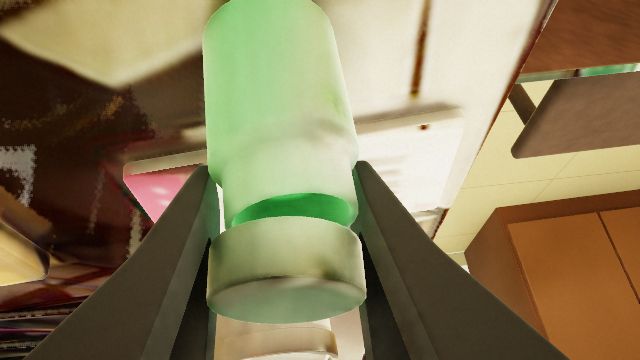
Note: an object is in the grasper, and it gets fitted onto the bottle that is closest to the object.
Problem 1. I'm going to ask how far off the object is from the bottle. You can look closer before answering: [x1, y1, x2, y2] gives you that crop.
[190, 130, 420, 360]
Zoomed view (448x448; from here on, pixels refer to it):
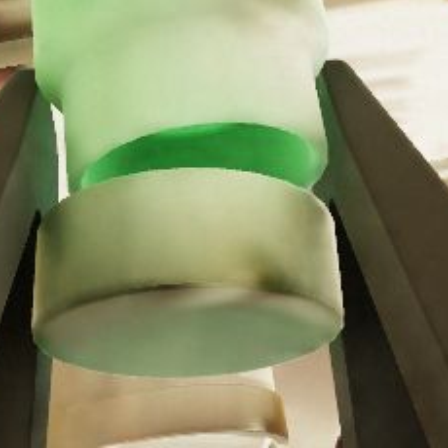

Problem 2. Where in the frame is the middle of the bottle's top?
(200, 181)

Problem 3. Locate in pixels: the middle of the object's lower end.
(187, 231)

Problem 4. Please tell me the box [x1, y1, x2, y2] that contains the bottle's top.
[66, 116, 329, 233]

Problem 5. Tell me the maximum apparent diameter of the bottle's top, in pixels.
265

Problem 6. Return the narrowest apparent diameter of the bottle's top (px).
112

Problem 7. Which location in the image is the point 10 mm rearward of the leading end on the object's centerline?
(189, 328)

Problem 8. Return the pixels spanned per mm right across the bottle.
10.6

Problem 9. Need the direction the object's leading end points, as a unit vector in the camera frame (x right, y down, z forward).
[-0.06, -0.86, 0.51]

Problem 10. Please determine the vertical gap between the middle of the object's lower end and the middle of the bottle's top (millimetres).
2

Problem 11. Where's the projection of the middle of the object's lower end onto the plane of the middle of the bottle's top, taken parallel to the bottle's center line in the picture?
(185, 215)

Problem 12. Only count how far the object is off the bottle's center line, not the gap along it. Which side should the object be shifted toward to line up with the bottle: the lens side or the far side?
the lens side

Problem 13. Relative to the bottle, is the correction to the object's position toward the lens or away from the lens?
Toward the lens

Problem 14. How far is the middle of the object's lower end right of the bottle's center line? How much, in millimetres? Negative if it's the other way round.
-2

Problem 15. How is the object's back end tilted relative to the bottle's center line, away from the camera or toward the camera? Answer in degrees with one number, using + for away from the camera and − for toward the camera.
-1
